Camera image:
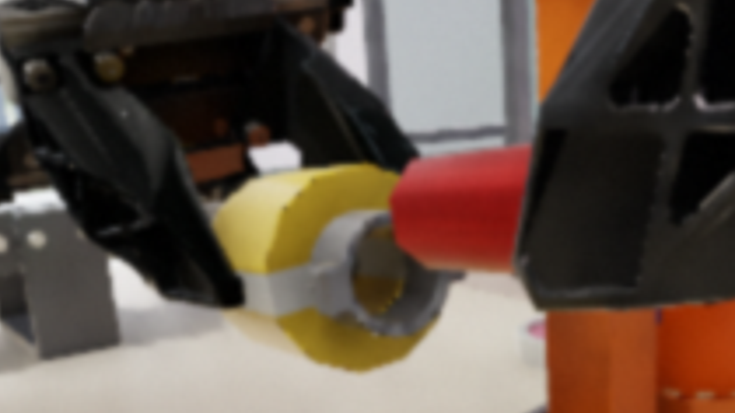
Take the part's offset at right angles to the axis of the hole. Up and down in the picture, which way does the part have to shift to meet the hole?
Down
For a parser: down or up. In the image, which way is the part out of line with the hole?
up
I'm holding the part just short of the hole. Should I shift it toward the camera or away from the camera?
I should shift it away from the camera.
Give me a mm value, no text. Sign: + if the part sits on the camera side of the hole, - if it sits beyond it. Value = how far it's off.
7.2
